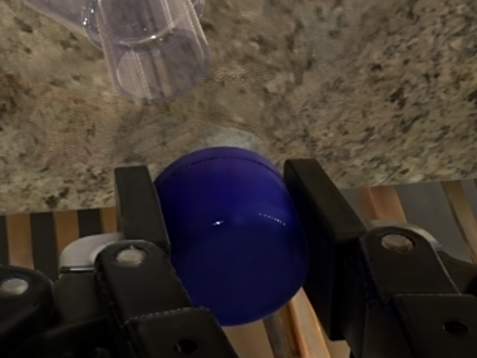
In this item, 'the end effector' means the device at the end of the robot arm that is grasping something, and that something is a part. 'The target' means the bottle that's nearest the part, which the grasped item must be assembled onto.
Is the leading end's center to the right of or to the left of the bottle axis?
right
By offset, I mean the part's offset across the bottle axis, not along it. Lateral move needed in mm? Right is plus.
-2.3 mm
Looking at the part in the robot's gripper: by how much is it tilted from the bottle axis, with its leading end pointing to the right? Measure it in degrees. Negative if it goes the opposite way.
1.7
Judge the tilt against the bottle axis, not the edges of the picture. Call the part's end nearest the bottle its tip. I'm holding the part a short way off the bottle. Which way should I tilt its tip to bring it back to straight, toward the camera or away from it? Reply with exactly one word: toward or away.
toward
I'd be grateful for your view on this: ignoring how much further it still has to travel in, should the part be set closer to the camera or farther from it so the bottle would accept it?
closer
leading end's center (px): (215, 205)
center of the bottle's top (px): (160, 67)
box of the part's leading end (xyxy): [144, 145, 286, 259]
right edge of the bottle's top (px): (211, 51)
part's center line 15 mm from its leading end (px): (229, 252)
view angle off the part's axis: 40.1 degrees
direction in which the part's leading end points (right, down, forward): [-0.10, -0.50, 0.86]
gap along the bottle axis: 37.8 mm
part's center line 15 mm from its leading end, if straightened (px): (235, 264)
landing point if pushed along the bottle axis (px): (175, 83)
